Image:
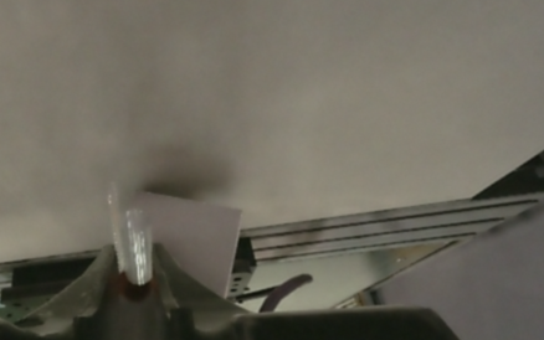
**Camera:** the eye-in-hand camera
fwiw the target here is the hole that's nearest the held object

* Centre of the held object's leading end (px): (136, 272)
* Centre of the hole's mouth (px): (132, 284)
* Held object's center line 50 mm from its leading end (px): (128, 193)
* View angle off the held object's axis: 32°
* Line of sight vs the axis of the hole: 19°
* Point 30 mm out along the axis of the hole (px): (114, 266)
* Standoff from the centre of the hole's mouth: 8.0 mm
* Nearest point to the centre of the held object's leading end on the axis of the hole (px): (128, 280)
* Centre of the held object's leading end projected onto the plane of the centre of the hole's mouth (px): (139, 276)
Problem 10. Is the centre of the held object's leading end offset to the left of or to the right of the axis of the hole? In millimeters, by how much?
Right, 3.5 mm
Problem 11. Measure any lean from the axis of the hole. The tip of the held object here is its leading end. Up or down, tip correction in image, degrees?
Up 16°
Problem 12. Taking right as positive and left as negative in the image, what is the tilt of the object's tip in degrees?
-9°
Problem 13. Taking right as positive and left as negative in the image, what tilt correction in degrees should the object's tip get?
9°
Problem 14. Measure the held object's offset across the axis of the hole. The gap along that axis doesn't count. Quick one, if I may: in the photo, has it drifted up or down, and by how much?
Up, 3.7 mm
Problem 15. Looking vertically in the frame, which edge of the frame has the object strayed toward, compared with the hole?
The top edge
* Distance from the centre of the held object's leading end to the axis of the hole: 5.1 mm
